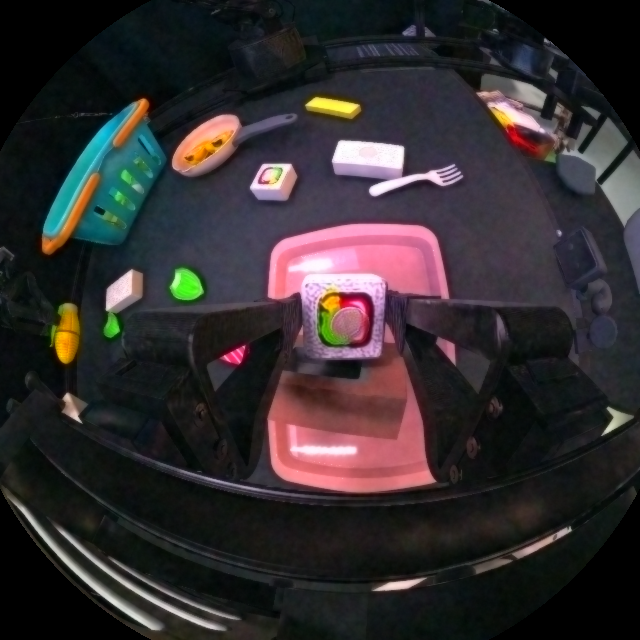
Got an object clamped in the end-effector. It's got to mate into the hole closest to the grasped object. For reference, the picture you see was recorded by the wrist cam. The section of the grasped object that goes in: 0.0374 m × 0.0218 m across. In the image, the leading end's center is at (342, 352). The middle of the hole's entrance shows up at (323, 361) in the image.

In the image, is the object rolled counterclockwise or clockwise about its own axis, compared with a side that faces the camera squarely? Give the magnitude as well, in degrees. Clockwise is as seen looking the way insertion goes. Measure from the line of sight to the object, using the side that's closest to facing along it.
6° counterclockwise
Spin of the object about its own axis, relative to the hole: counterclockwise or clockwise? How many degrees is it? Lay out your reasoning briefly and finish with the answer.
Across its leading end, its midline runs from (306, 352) to (377, 351)
Matched to the hole, that would run from (307, 349) to (378, 355)
So it's rolled about 15° counterclockwise
=> 15° counterclockwise
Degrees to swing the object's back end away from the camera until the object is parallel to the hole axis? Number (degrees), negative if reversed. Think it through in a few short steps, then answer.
If it were straight, the object would be seen about 59° from end-on
It's seen about 67° from end-on
Its back end leans 67 - 59 = 8° farther from the camera, so its leading end points closer to the camera
=> -8
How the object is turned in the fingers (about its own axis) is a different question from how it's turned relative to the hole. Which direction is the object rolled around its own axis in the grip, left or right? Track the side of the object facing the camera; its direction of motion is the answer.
Right
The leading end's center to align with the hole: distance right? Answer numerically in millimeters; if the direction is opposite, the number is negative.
-9.6
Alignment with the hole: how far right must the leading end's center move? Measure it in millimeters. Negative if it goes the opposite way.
-9.6
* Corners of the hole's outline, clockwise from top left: (294, 346), (363, 353), (358, 380), (279, 369)
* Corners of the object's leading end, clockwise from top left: (307, 345), (373, 344), (382, 360), (305, 361)
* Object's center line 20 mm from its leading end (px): (343, 313)
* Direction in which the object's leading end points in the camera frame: [0.01, 0.96, 0.27]
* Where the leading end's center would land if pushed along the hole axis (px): (342, 362)
